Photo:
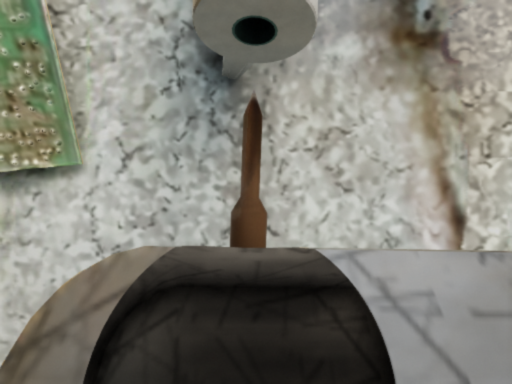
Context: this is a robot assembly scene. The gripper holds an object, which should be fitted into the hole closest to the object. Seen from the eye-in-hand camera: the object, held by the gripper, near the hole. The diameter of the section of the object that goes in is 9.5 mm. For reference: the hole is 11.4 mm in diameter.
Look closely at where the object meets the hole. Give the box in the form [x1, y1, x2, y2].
[100, 0, 390, 290]
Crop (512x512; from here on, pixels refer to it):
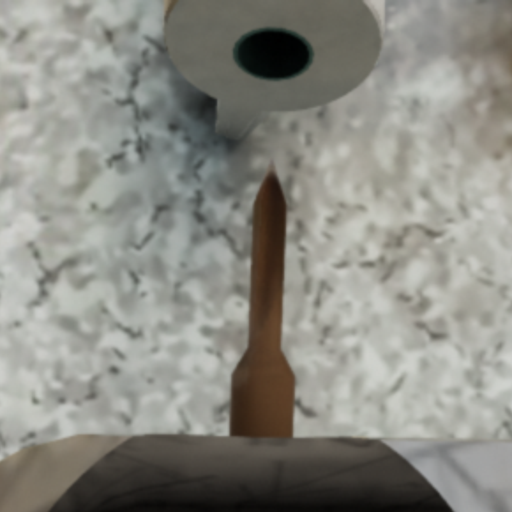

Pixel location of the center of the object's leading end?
(272, 156)

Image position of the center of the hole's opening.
(273, 56)

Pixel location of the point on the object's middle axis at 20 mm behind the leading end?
(266, 293)

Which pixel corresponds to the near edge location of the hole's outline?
(273, 30)

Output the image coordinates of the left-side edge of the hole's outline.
(237, 54)

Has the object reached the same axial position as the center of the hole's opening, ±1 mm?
no

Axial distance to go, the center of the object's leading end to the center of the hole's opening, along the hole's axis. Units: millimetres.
18.5 mm

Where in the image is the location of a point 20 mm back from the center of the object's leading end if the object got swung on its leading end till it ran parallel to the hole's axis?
(268, 293)

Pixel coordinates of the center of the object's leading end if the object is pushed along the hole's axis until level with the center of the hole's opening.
(275, 29)

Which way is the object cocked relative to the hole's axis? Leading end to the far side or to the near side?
near side

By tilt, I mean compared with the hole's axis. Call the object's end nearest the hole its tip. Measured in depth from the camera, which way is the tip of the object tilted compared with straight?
Toward the camera

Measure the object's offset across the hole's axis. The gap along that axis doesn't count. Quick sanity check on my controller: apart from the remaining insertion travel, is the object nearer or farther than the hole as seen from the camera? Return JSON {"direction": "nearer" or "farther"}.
{"direction": "nearer"}

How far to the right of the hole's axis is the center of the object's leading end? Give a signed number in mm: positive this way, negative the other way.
0.2
